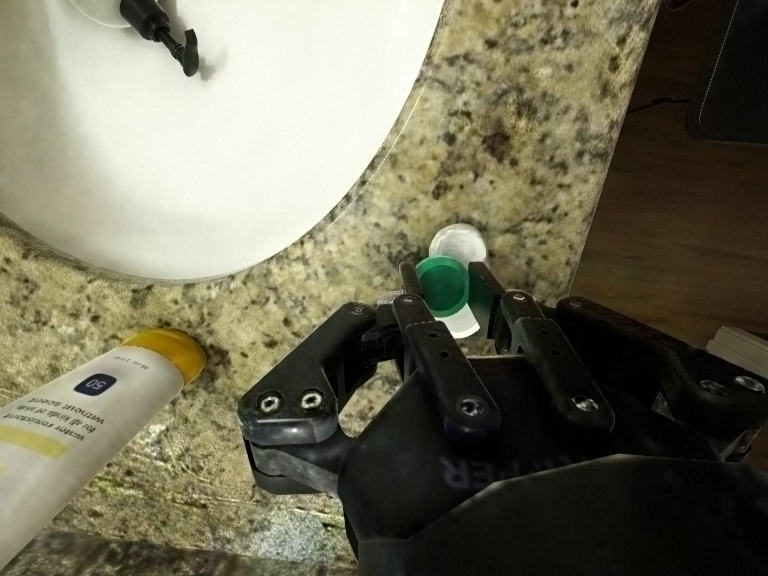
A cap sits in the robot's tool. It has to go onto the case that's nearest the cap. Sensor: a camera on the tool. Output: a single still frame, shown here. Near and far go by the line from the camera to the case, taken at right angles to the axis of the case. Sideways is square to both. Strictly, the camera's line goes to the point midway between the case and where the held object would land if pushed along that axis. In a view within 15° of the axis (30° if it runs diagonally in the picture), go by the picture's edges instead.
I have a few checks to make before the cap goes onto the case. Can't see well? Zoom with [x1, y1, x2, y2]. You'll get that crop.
[320, 200, 480, 360]
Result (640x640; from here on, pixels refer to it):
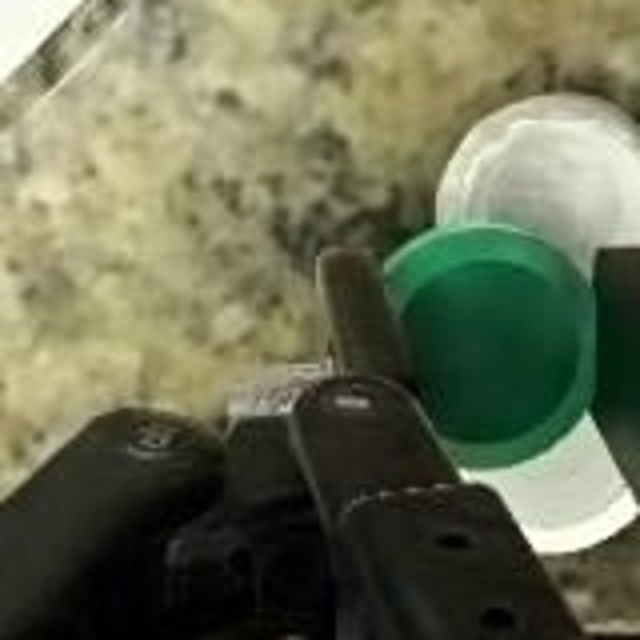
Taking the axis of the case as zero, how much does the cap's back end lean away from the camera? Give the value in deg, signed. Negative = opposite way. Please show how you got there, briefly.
Leading end at (471, 338)
10 mm back along its center line: (486, 355)
If it were straight, that would be at (479, 363)
The difference has a component of 4.3 px towards the camera
At about 7.69 px/mm, that's 4.3 / 7.69 = 0.6 mm
Its back end leans asin(0.6 / 10) = 3° that way, so its leading end points away from the camera
Answer: -3
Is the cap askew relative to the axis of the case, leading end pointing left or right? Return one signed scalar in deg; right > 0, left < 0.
-7
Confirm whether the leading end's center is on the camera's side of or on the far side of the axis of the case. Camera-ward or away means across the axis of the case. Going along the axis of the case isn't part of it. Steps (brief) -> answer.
Leading end at (471, 338), case at (562, 219)
Gap along the axis ≈ 9.3 mm
Pushed straight on, it lands at (463, 317)
Its miss has a component of 43.0 px away from the camera
Scale that way ≈ 7.11 px/mm
Offset = 43.0 / 7.11 = 6.0 mm
Answer: Far side
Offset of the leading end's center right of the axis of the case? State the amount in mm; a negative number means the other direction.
-17.5
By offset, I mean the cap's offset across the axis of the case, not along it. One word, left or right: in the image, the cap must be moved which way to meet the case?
right
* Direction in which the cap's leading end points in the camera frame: [-0.04, -0.21, 0.98]
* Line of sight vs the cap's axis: 16 degrees
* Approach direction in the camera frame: [0.04, -0.32, 0.95]
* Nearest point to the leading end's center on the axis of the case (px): (574, 236)
